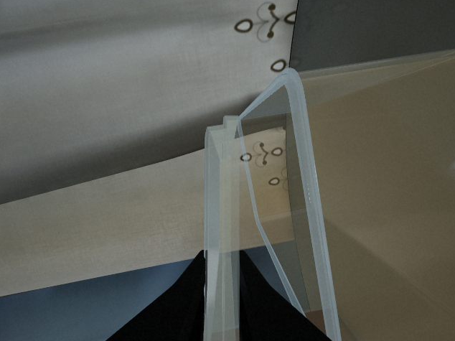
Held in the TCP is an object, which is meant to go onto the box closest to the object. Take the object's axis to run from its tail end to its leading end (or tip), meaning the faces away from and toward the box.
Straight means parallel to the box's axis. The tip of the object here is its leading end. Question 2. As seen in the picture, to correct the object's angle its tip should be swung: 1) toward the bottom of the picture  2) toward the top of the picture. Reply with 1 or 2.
2
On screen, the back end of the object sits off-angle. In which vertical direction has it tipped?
Up
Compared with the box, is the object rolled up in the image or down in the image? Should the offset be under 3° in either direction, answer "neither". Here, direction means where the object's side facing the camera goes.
up
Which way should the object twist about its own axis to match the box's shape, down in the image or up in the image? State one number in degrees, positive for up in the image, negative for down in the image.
-10.2
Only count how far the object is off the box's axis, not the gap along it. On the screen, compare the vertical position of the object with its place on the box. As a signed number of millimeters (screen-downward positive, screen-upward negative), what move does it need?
-12.9 mm
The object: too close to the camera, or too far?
Too far
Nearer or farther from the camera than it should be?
farther
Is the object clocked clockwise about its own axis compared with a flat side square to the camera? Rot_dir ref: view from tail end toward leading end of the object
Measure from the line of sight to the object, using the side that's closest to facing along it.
yes
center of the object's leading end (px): (232, 217)
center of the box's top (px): (261, 191)
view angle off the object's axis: 88.5°
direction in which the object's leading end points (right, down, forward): [1.00, 0.00, 0.01]
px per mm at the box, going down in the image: 1.6
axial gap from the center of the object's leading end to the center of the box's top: 21.0 mm
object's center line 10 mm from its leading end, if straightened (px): (219, 219)
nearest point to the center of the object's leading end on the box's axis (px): (228, 198)
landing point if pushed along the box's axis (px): (260, 211)
